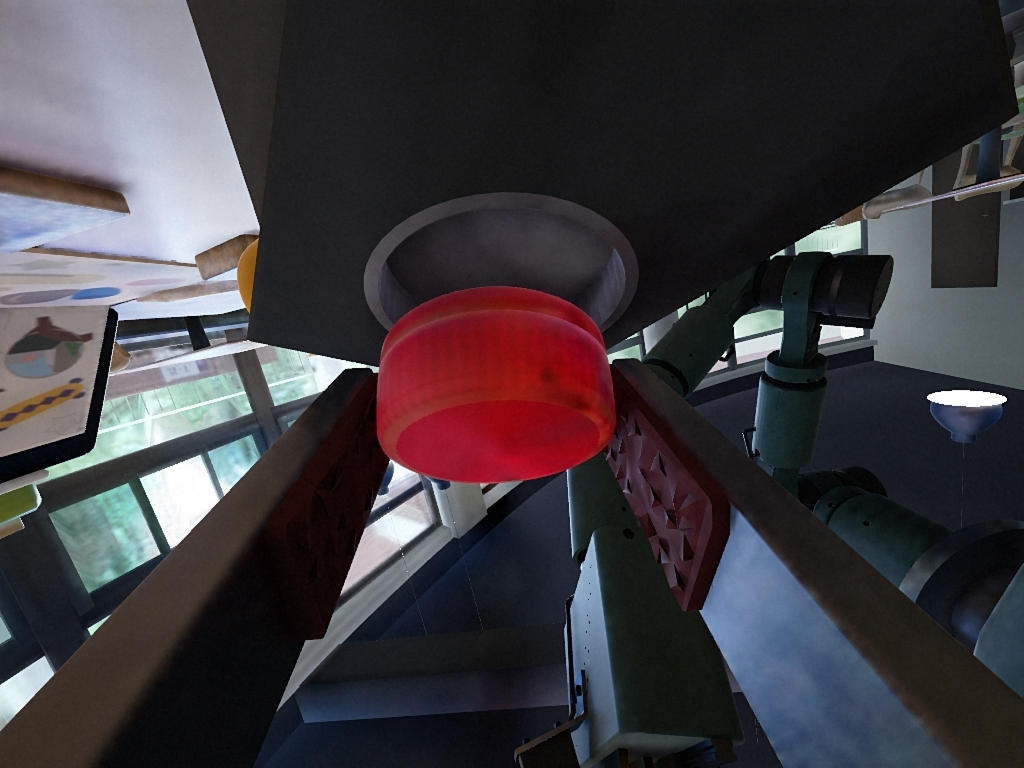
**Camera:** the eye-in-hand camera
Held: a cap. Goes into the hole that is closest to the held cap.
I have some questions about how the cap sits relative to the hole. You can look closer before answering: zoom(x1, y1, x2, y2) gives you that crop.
zoom(190, 80, 720, 610)
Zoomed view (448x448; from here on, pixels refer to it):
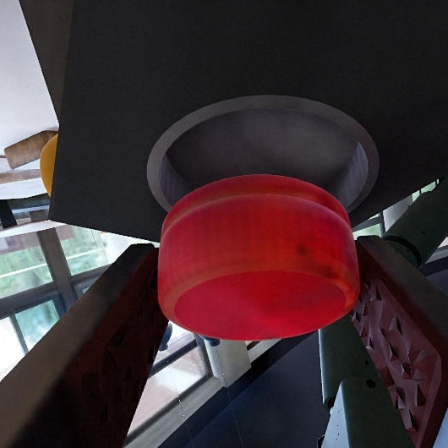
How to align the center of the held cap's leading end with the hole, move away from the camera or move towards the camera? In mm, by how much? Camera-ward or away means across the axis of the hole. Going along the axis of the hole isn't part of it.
8 mm towards
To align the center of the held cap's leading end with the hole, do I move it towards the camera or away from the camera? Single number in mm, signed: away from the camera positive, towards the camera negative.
-8
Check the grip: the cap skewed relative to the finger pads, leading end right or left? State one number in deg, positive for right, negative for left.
0
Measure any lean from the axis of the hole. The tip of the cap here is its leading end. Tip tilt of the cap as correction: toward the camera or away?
As correction, the tip should be tilted 8° toward the camera.
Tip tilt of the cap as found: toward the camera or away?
As found, the tip is tilted 8° away from the camera.
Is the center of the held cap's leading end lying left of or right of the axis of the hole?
left
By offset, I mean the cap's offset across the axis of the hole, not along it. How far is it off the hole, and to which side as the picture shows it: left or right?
2 mm to the left
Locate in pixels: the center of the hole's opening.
(264, 190)
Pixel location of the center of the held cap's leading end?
(257, 241)
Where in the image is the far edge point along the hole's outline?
(266, 236)
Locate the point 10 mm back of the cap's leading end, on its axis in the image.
(259, 280)
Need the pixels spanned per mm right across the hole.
4.7
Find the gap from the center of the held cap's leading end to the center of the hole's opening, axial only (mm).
8
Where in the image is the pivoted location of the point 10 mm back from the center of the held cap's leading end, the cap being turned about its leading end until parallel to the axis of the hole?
(259, 283)
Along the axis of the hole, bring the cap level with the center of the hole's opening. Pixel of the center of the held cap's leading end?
(256, 211)
